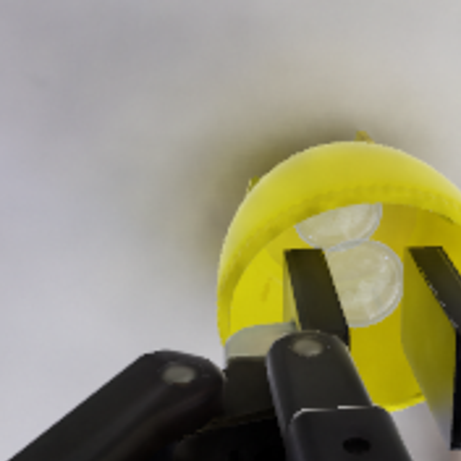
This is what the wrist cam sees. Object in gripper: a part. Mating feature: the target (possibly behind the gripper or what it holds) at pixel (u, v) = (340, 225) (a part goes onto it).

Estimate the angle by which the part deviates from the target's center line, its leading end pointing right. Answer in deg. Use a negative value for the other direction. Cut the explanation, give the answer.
0.0
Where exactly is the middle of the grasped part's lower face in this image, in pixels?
(354, 276)
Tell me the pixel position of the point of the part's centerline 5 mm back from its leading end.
(359, 291)
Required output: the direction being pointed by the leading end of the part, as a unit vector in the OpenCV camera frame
[-0.06, -0.51, 0.86]
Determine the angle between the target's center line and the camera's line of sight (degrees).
36.6°
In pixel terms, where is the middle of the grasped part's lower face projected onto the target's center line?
(356, 282)
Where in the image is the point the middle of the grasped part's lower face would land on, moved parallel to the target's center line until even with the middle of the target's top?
(339, 219)
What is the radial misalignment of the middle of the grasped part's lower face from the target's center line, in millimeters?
2 mm
